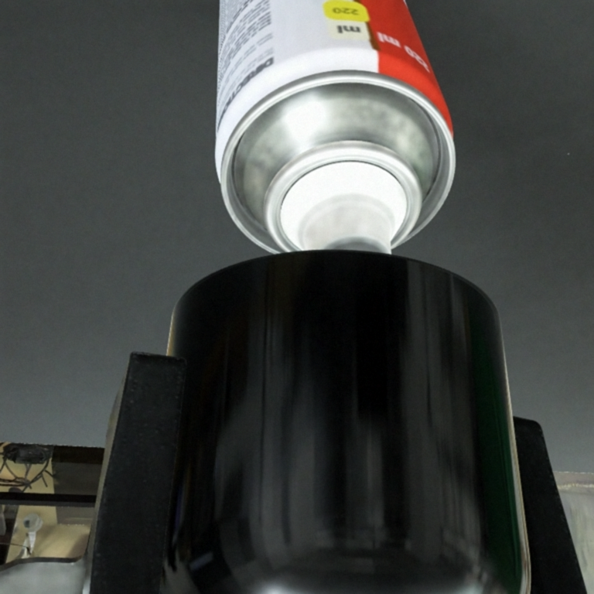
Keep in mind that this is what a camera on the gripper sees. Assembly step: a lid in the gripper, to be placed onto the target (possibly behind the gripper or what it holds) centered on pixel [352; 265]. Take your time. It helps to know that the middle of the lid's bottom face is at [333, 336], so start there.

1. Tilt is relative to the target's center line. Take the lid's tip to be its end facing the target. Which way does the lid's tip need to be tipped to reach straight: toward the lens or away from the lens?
Away from the lens, by 11°.
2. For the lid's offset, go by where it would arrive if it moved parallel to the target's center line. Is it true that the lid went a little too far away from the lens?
No
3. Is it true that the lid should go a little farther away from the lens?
Yes
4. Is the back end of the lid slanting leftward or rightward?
It slants leftward.
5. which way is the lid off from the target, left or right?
left
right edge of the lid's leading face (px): [498, 332]
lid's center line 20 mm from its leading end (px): [332, 456]
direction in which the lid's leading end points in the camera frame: [0.04, -0.88, 0.48]
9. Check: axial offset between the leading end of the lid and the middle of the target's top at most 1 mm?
no
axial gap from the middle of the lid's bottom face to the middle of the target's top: 19 mm
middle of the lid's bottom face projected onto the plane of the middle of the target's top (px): [322, 255]
